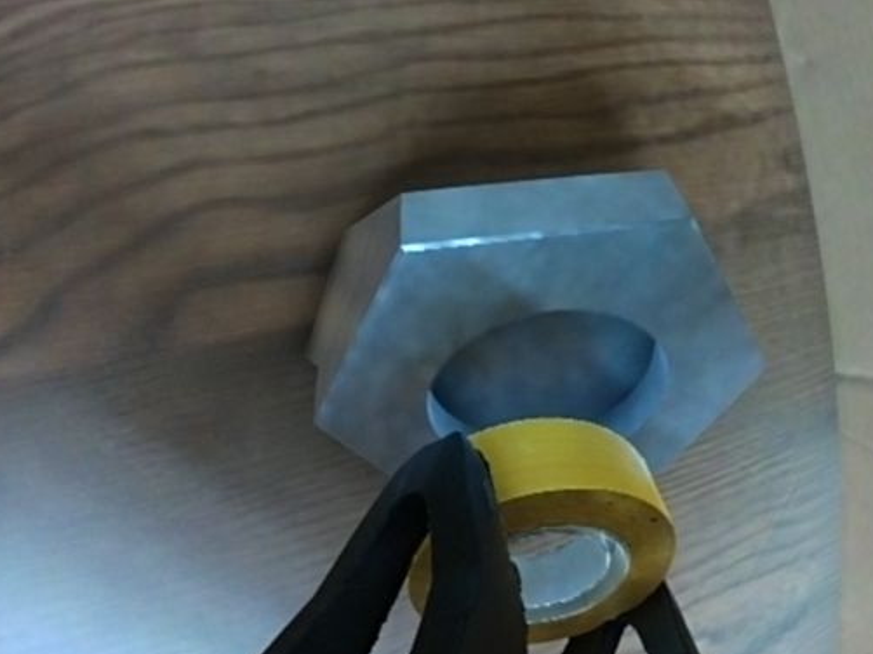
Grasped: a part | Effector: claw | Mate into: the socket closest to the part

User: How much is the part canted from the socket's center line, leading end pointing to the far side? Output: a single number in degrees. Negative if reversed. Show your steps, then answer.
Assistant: If it were straight, the part would be seen about 60° from end-on
It's seen about 51° from end-on
Its rear end leans 60 - 51 = 9° to the near side, so its leading end points to the far side
Answer: +9
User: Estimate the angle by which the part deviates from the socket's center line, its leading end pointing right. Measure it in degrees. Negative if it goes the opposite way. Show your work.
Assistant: Leading end at [528, 510]
10 mm back along its center line: [536, 545]
If it were straight, that would be at [534, 549]
The difference has a component of 3.1 px right
At about 4.81 px/mm, that's 3.1 / 4.81 = 0.6 mm
Its rear end leans asin(0.6 / 10) = 3° that way, so its leading end points left
Answer: -3
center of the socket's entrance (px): [549, 399]
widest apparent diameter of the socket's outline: 244 px
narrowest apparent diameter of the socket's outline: 154 px
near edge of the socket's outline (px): [535, 312]
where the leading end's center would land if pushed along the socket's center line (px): [510, 405]
